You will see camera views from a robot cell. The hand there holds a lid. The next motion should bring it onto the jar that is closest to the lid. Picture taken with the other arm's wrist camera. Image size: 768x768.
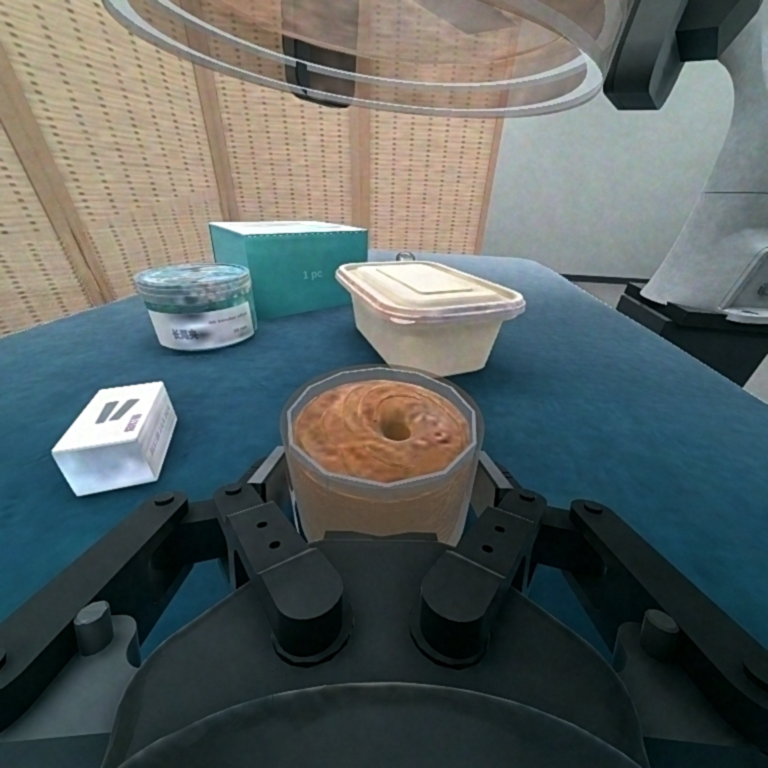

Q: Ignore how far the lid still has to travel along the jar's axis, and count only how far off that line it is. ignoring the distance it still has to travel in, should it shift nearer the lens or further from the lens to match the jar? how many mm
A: further from the lens, 18.4 mm
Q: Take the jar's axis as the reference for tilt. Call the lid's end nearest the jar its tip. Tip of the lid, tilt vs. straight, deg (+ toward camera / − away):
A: -4°
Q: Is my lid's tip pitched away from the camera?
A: Yes.
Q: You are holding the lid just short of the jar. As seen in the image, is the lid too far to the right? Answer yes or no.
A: No
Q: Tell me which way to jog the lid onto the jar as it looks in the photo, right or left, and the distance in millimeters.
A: Right, 5.2 millimeters
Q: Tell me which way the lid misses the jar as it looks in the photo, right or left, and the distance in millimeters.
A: Left, 5.2 millimeters
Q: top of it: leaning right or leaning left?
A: right
